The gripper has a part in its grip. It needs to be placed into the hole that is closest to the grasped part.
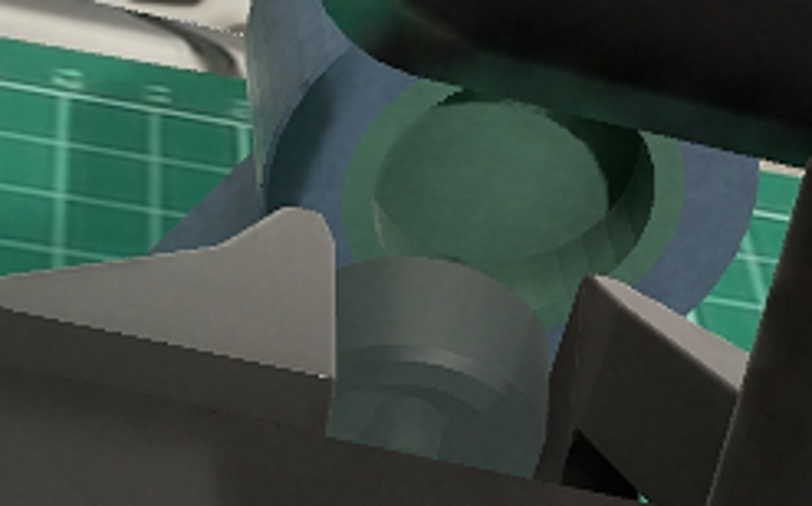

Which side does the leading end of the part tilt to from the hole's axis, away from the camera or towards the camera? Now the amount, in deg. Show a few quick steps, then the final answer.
Leading end at (413, 351)
10 mm back along its center line: (404, 445)
If it were straight, that would be at (427, 434)
The difference has a component of 7.6 px away from the camera
At about 10.3 px/mm, that's 7.6 / 10.3 = 0.7 mm
Its back end leans asin(0.7 / 10) = 4° that way, so its leading end points towards the camera
Final answer: towards, 4°
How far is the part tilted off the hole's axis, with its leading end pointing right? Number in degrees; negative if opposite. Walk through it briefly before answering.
Leading end at (413, 351)
10 mm back along its center line: (404, 445)
If it were straight, that would be at (427, 434)
The difference has a component of 25.0 px left
At about 13.6 px/mm, that's 25.0 / 13.6 = 1.8 mm
Its back end leans asin(1.8 / 10) = 10° that way, so its leading end points right
Final answer: 10
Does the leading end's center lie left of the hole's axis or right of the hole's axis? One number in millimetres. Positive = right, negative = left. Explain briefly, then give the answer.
Leading end at (413, 351), hole at (515, 198)
Gap along the axis ≈ 21.1 mm
Pushed straight in, it lands at (386, 195)
Its miss has a component of 125.6 px left
Scale that way ≈ 12.05 px/mm
Offset = 125.6 / 12.05 = 10.4 mm
Final answer: -10.4
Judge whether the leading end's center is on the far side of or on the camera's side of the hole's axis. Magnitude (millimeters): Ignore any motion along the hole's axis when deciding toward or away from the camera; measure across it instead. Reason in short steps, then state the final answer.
Leading end at (413, 351), hole at (515, 198)
Gap along the axis ≈ 21.1 mm
Pushed straight in, it lands at (386, 195)
Its miss has a component of 27.8 px towards the camera
Scale that way ≈ 9.79 px/mm
Offset = 27.8 / 9.79 = 2.8 mm
Final answer: camera's side, 2.8 mm
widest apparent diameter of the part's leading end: 276 px
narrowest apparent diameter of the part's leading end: 196 px
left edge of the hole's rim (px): (374, 226)
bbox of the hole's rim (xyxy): [374, 78, 655, 311]
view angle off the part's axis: 44°
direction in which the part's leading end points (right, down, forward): [-0.02, -0.69, 0.73]
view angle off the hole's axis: 36°
